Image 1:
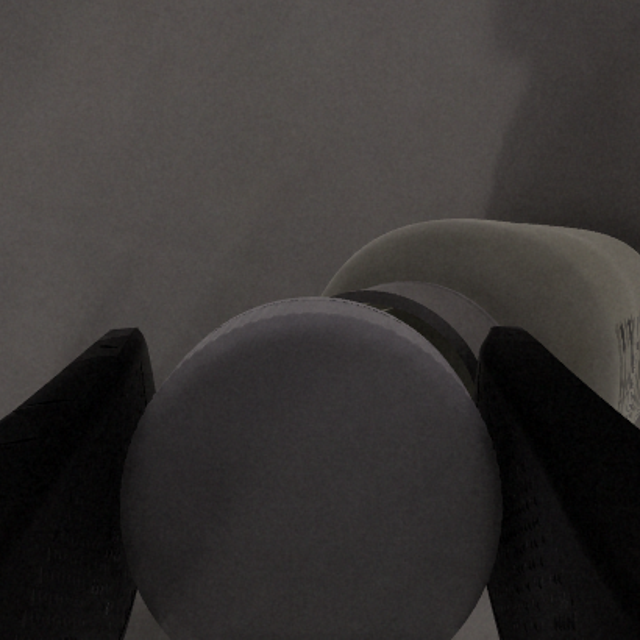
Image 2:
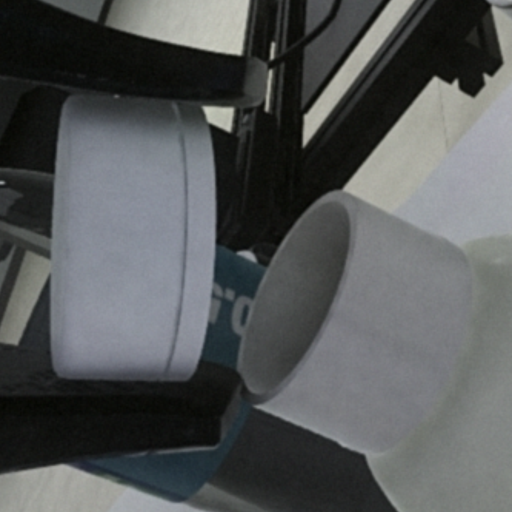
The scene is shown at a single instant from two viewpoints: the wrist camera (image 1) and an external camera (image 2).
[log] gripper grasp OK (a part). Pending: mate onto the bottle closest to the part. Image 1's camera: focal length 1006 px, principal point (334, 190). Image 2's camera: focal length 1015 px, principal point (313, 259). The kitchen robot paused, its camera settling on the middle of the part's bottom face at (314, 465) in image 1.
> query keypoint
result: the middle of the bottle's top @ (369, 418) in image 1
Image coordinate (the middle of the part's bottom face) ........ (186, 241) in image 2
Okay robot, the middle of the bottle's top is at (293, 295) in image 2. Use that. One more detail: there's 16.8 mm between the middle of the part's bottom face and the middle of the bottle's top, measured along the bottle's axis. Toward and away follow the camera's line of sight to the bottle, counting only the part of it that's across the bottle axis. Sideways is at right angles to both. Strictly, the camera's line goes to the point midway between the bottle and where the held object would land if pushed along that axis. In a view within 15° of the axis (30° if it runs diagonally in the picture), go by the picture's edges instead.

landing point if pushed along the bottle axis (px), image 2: (289, 288)
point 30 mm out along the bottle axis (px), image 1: (269, 467)
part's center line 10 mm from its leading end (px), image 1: (312, 488)
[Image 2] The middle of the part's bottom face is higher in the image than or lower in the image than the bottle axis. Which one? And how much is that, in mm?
0.7 mm higher
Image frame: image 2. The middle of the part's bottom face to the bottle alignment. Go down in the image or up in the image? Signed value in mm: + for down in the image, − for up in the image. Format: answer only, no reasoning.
0.7
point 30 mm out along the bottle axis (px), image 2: (100, 207)
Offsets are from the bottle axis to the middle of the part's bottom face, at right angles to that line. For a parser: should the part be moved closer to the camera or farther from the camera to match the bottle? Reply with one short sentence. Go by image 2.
It should be moved closer to the camera.
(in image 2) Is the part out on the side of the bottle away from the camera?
Yes
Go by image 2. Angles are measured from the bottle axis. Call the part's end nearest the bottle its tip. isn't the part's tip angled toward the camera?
yes
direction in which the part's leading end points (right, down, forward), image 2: [0.95, 0.04, 0.30]
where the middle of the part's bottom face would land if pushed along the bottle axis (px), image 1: (365, 438)
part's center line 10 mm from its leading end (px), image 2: (114, 238)
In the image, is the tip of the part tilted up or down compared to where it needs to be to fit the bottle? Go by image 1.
up
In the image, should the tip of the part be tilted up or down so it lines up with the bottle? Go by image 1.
down
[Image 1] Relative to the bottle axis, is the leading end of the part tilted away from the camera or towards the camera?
away
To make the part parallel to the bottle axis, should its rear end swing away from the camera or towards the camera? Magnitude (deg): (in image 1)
19° away
